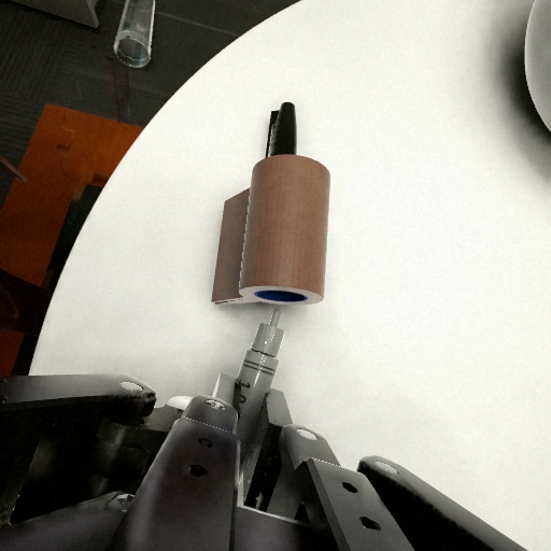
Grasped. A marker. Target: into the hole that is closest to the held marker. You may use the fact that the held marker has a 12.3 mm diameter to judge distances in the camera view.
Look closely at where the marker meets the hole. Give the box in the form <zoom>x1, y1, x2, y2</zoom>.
<zoom>200, 230, 420, 450</zoom>
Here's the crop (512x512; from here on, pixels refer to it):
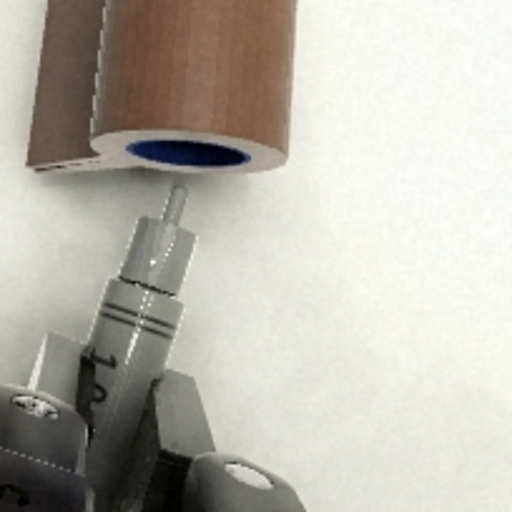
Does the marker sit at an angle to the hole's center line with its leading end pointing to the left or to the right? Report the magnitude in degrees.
13.4 degrees right
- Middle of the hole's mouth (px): (188, 154)
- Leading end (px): (181, 186)
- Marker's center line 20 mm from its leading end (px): (139, 313)
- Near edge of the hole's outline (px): (189, 141)
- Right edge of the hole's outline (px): (245, 159)
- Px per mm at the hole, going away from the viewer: 1.3
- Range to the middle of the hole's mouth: 13.8 cm
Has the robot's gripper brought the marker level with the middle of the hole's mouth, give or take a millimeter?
No
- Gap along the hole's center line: 5.6 mm
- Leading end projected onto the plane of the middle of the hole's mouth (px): (184, 150)
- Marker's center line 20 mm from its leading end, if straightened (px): (170, 319)
